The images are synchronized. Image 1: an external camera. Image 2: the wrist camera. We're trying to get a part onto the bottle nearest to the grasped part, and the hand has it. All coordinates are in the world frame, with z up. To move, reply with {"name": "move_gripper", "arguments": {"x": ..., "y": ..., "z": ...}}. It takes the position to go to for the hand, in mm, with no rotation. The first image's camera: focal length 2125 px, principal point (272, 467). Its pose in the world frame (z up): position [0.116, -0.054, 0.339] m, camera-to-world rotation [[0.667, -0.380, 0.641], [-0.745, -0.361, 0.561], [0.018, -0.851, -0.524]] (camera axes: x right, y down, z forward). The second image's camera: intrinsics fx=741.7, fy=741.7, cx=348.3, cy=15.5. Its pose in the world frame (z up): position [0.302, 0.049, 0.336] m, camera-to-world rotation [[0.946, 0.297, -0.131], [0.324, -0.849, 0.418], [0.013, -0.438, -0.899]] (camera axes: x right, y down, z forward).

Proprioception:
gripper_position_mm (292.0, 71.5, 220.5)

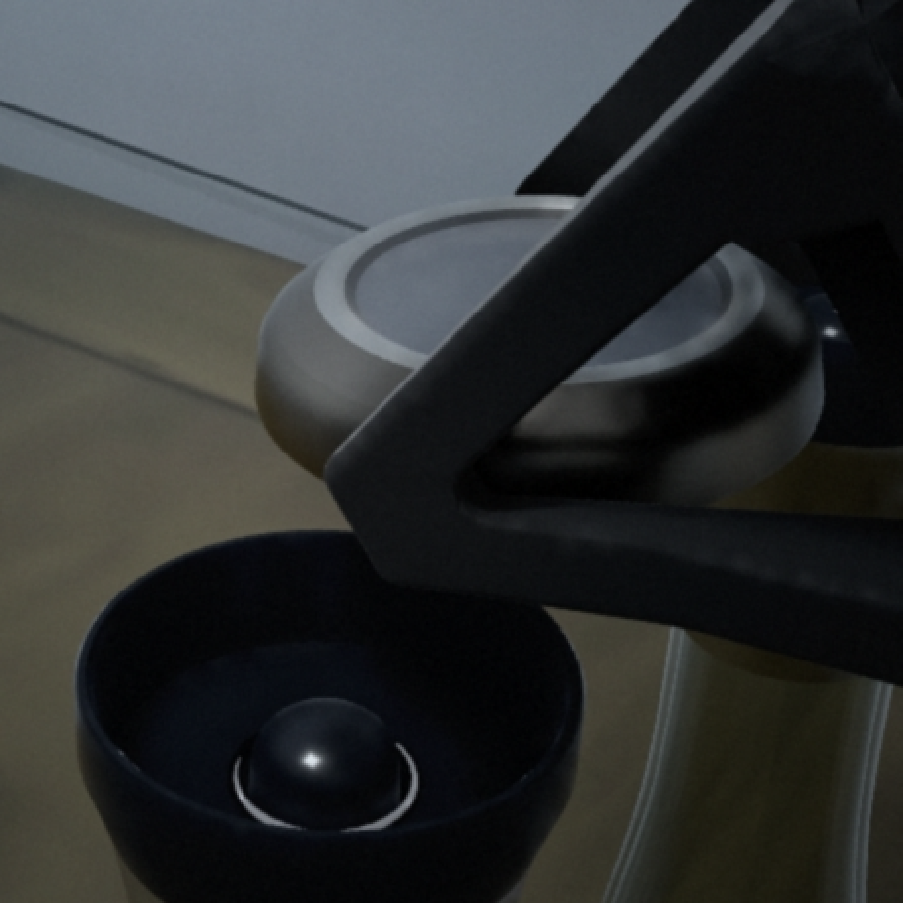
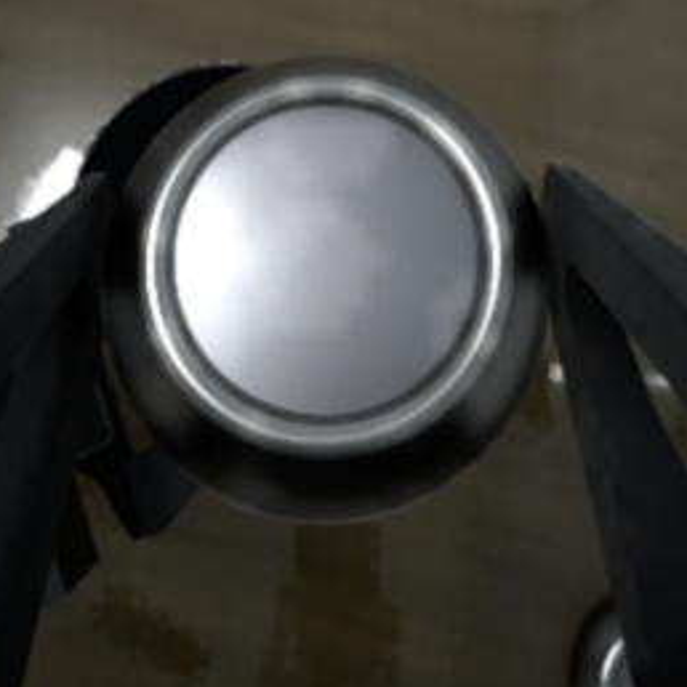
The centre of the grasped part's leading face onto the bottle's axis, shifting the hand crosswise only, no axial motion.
{"name": "move_gripper", "arguments": {"x": 266.6, "y": 79.4, "z": 220.5}}
